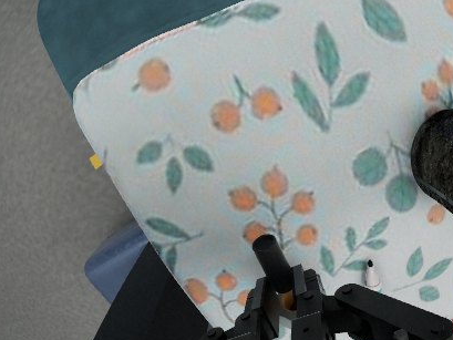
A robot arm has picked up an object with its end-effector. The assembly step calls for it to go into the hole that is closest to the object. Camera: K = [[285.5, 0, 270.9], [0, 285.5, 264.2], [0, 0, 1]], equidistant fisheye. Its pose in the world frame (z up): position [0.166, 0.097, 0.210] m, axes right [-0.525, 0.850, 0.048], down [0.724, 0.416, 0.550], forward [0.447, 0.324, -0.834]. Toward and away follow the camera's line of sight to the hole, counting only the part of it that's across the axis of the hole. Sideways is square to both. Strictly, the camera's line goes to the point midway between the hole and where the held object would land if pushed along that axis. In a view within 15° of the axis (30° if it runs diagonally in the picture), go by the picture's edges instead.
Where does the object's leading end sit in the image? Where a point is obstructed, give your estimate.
(284, 283)
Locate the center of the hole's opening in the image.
(293, 299)
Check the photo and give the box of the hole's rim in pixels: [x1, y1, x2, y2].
[282, 288, 305, 310]
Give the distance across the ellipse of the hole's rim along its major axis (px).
24 px
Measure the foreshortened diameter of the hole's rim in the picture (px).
21 px
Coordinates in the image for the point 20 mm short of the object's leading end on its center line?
(274, 263)
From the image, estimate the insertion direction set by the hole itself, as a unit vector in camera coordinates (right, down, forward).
[0.27, 0.46, 0.85]
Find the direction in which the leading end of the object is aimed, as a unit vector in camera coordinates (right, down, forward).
[0.33, 0.63, 0.70]
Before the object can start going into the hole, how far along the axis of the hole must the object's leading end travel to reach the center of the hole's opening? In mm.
21.2 mm
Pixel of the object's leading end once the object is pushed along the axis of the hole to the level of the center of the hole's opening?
(291, 296)
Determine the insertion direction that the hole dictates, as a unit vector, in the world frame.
[0.57, 0.69, -0.44]
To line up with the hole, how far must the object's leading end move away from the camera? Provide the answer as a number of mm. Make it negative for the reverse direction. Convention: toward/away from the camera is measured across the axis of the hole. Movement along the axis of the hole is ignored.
-3.2
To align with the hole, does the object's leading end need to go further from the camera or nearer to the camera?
nearer
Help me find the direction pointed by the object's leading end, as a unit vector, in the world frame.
[0.60, 0.77, -0.23]
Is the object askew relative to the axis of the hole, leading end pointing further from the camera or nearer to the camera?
nearer
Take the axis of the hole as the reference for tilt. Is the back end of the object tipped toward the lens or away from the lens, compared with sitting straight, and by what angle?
Away from the lens, 13°
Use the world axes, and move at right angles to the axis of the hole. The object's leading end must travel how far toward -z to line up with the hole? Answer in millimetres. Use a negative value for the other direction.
-2.8
